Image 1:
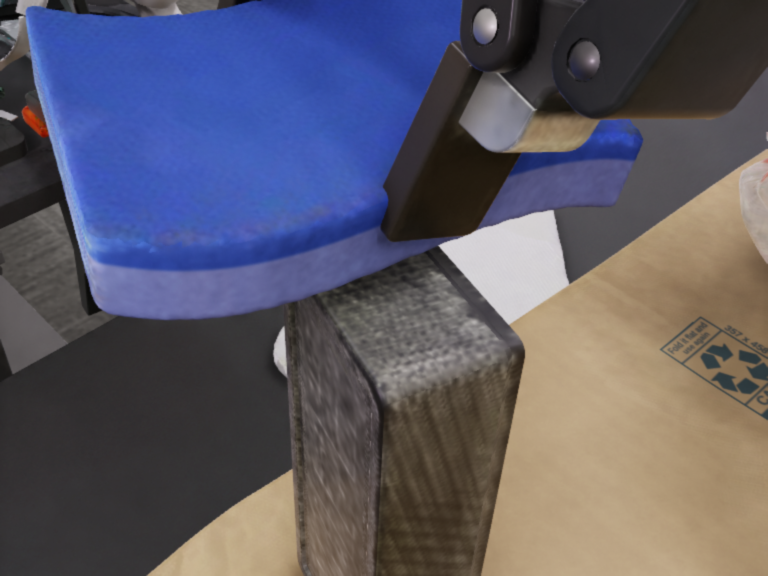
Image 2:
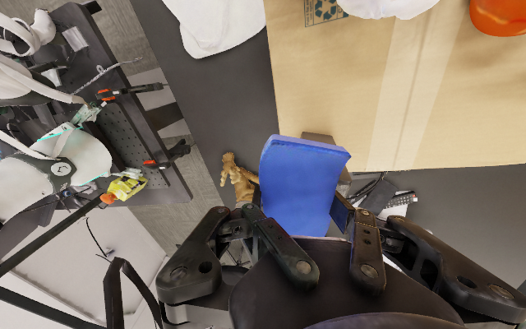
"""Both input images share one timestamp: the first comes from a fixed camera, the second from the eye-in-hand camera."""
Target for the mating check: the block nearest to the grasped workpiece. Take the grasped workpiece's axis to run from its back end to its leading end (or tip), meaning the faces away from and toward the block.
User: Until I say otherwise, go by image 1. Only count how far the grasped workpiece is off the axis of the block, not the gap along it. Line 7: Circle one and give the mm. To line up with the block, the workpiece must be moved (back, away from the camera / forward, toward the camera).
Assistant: Forward, toward the camera, 28 mm
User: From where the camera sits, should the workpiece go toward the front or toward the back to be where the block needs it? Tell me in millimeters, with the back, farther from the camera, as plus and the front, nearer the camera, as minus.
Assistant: -28 mm
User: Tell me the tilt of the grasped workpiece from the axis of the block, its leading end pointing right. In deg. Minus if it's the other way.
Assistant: -8
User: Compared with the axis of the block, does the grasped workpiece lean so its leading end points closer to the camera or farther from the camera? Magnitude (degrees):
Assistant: farther, 5°
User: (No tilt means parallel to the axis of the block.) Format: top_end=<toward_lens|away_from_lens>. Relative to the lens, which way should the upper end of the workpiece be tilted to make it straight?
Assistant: top_end=away_from_lens
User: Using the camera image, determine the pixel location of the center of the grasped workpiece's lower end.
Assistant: x=334, y=156
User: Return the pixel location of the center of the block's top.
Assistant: x=395, y=288
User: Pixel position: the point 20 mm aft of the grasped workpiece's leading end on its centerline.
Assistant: x=347, y=77
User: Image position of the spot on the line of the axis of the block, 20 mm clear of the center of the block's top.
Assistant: x=400, y=206
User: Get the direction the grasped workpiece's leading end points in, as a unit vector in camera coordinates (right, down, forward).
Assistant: [-0.17, 0.68, 0.71]
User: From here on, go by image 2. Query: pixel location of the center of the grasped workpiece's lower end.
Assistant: x=294, y=191
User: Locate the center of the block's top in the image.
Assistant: x=324, y=189
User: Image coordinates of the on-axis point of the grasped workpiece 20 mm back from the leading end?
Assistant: x=297, y=204
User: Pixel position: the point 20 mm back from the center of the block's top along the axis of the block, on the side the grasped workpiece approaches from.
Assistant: x=326, y=203
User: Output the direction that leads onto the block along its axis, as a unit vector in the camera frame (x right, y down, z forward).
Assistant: [0.18, -0.51, 0.84]
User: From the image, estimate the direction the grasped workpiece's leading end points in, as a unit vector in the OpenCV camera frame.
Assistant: [0.04, -0.46, 0.89]
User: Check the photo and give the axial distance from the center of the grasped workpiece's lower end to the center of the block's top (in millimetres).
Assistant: 12 mm
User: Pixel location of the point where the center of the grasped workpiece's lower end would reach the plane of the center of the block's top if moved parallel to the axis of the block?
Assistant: x=294, y=183
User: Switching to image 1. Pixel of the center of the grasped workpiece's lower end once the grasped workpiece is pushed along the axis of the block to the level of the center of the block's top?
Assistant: x=334, y=202
